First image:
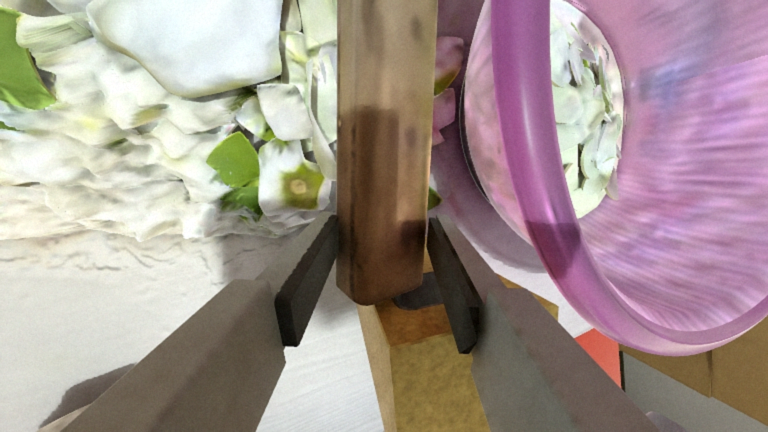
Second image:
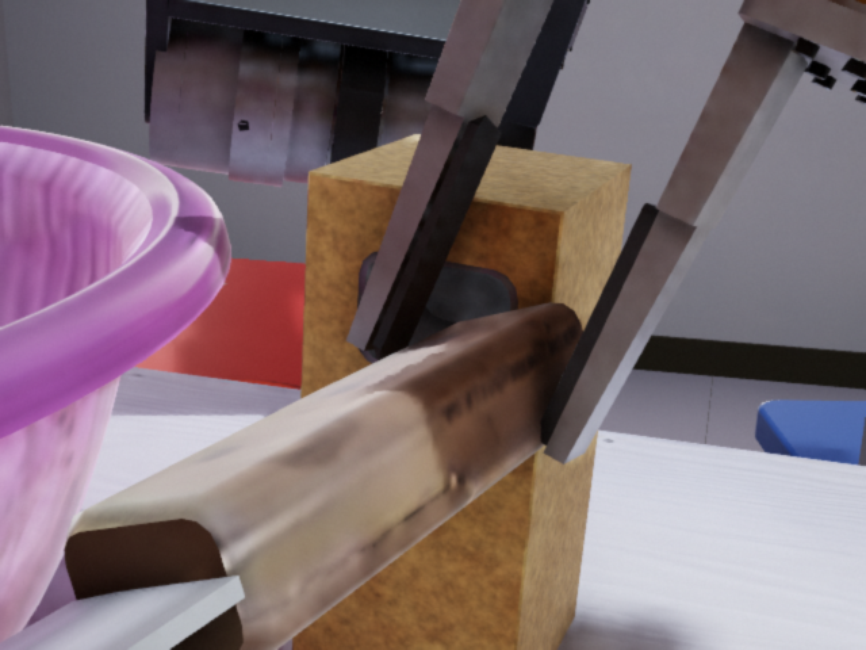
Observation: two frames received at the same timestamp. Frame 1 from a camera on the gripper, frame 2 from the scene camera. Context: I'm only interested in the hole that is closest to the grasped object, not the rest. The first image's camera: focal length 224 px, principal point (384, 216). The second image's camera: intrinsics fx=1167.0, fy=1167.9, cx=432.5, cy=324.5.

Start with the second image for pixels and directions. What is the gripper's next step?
Tilt the grasped object's tail end 6.3 degrees to the right and 2.5 degrees toward the bottom of the picture, pivoting on its leading end. Turn it 23.2 degrees clockwise, as seen from its tail end. Move the grasped object 19.6 mm to the left and 6.7 mm toward the top of the picture. Then push it straight in.
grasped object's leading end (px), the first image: (379, 285)
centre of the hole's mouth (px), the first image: (431, 286)
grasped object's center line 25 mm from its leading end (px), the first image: (381, 224)
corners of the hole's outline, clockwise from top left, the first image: (385, 281), (452, 268), (486, 292), (402, 310)
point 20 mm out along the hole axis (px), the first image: (428, 237)
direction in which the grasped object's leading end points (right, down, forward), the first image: [-0.03, 0.99, 0.16]
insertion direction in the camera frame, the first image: [0.09, 0.98, 0.16]
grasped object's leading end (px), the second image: (521, 365)
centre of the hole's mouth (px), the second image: (434, 320)
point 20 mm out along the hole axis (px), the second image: (394, 349)
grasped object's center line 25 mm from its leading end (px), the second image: (465, 400)
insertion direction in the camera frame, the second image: [0.38, -0.28, 0.88]
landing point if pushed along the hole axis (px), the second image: (524, 362)
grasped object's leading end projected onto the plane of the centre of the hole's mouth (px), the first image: (379, 290)
